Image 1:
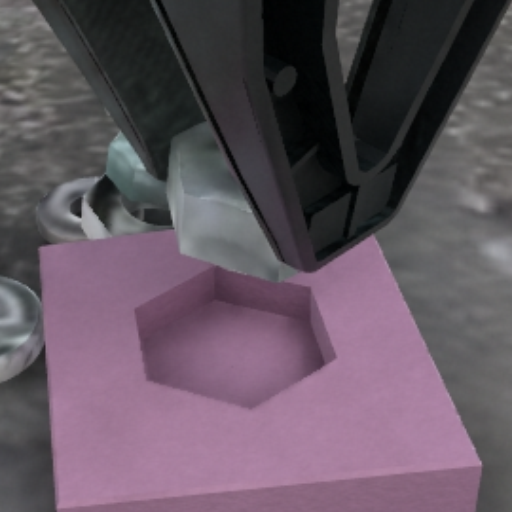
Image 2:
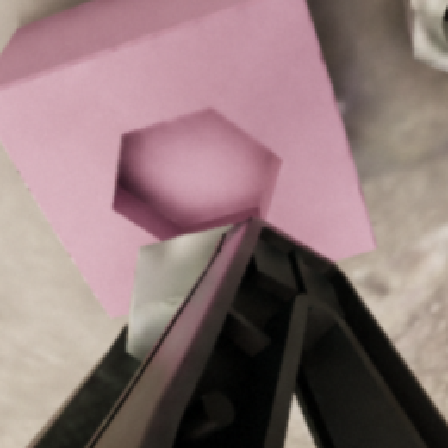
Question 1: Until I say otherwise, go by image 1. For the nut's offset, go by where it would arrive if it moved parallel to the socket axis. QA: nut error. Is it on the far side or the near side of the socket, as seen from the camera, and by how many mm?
Far side, 2 mm
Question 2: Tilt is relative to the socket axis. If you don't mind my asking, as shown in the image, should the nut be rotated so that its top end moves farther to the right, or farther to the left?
Its top end should move 6.6° farther to the left.
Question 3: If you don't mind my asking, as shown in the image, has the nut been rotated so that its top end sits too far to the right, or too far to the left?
Its top end sits 6.6° too far to the right.
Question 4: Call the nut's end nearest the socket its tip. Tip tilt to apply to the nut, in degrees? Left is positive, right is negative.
-6.6°
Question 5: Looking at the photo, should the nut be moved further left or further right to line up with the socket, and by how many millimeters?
Further left, 3 mm
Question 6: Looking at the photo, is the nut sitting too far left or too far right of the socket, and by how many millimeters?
Too far right, 3 mm
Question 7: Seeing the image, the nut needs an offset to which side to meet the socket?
The left
